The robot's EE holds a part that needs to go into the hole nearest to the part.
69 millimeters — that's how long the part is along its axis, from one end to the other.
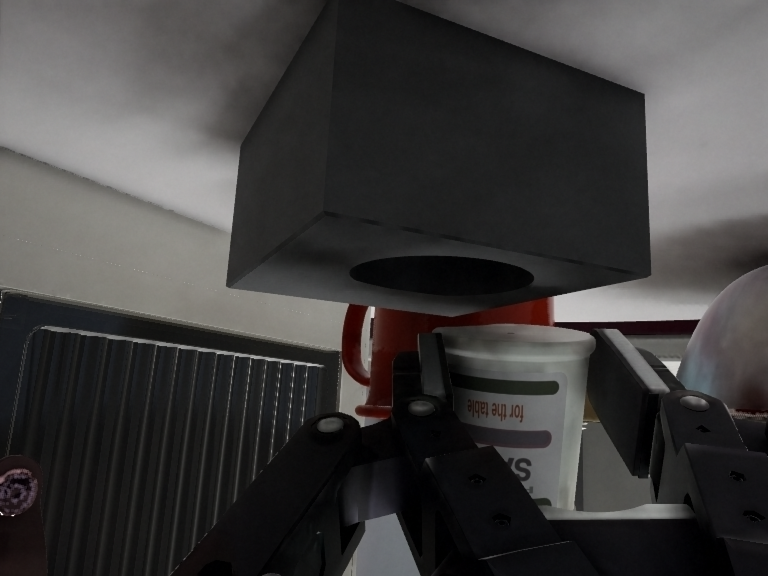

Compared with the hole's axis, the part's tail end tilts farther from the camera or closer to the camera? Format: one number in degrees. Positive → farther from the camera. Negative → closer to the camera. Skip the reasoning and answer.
+15
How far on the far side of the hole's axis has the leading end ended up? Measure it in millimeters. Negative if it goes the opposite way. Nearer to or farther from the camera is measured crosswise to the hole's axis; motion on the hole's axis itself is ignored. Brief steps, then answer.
Leading end at (511, 330), hole at (440, 278)
Gap along the axis ≈ 9.2 mm
Pushed straight in, it lands at (511, 298)
Its miss has a component of 18.1 px farther from the camera
Scale that way ≈ 0.74 px/mm
Offset = 18.1 / 0.74 = 24.5 mm
So: +24.5
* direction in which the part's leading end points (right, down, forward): [0.02, -1.00, -0.06]
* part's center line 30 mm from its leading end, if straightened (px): (510, 440)
